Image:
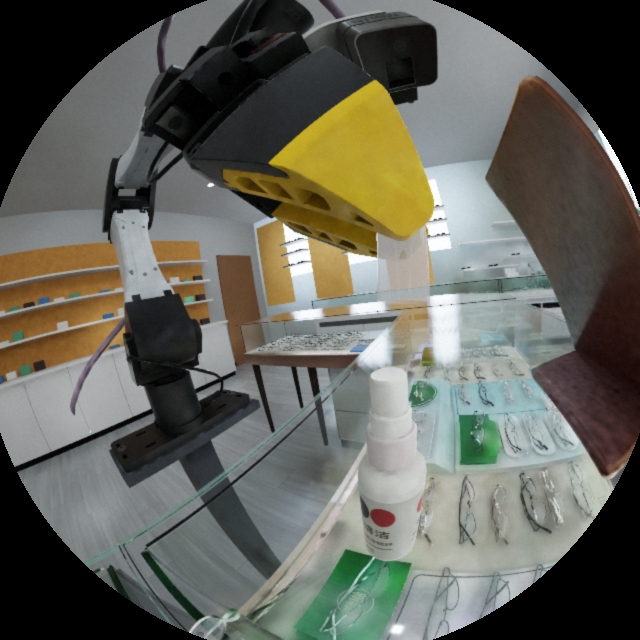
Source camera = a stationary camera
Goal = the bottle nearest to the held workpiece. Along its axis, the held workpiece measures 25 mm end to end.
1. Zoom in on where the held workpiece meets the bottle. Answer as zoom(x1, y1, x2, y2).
zoom(310, 200, 520, 410)
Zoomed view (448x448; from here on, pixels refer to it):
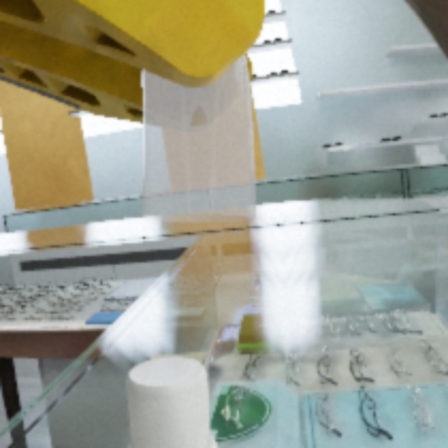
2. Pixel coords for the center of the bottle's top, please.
(166, 370)
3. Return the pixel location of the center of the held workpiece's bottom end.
(199, 218)
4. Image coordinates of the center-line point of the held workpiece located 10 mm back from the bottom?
(198, 149)
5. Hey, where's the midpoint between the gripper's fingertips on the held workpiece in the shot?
(235, 79)
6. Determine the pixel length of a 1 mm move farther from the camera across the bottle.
2.5
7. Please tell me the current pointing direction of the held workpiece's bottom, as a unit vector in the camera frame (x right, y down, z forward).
[-0.03, 1.00, 0.01]
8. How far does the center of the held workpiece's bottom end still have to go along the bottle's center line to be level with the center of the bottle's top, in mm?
22.6 mm
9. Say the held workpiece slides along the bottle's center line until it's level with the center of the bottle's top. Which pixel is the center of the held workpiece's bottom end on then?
(212, 368)
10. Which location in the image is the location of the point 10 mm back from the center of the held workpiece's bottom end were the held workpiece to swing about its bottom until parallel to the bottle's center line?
(189, 148)
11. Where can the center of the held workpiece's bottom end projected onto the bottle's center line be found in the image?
(150, 224)
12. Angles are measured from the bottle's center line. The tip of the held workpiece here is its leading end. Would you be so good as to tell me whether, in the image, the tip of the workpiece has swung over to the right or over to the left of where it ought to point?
It has swung 8° over to the left.
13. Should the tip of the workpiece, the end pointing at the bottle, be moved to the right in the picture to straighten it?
Yes
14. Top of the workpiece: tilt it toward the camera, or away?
Toward
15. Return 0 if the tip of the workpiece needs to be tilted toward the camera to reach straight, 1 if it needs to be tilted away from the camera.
1
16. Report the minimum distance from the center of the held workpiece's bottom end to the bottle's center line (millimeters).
7.2
